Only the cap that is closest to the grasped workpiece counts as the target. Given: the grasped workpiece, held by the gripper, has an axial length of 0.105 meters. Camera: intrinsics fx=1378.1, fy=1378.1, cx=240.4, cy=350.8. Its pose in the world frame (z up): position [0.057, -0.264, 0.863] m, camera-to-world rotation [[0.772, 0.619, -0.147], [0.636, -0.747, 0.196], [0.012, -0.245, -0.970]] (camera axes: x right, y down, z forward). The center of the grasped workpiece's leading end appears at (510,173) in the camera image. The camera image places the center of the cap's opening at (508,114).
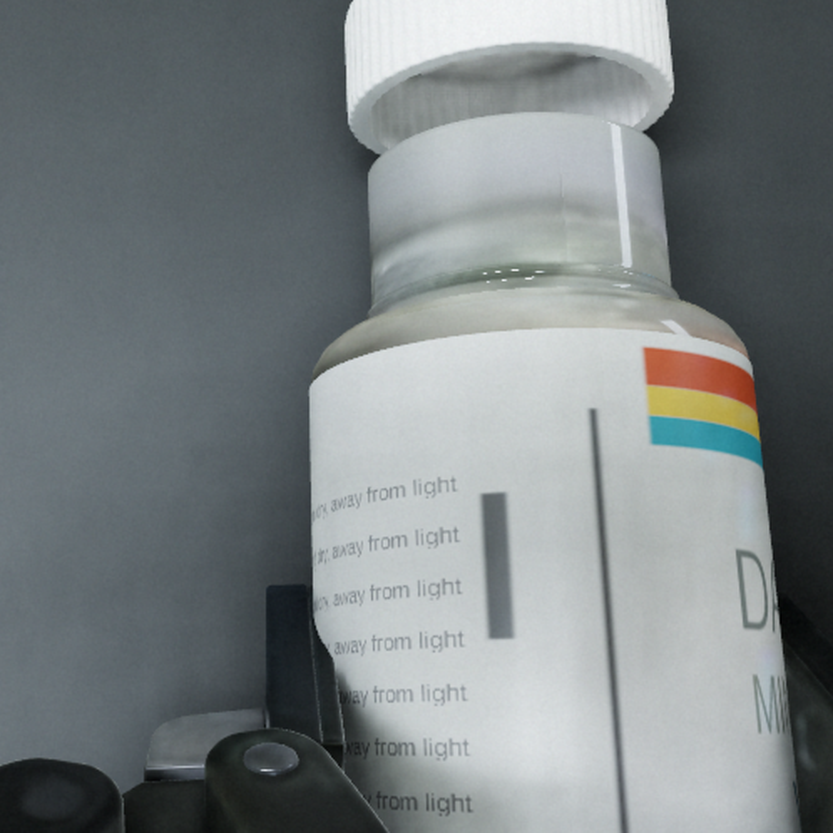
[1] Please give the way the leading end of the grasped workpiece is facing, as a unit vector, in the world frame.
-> [-0.64, 0.77, -0.02]

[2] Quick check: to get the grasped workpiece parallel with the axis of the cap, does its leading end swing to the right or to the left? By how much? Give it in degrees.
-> left, 0.2°

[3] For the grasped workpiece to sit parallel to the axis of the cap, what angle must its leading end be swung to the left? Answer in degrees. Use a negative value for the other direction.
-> 0.2

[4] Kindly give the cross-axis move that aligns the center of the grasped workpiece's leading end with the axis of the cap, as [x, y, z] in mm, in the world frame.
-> [0.4, 0.3, -1.7]

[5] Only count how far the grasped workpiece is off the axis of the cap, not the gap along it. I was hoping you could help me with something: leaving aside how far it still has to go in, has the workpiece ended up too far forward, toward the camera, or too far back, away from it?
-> forward

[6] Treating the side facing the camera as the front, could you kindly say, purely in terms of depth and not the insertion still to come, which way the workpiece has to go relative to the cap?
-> Toward the back

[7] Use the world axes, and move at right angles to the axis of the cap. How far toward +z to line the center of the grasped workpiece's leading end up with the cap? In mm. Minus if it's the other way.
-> -2
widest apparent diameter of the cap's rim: 287 px
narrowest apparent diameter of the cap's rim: 113 px
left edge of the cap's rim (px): (368,127)
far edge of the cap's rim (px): (511,165)
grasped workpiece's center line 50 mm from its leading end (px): (536,587)
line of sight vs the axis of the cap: 66.7°
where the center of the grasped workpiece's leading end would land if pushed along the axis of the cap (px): (506,108)
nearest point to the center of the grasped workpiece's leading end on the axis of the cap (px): (512,178)
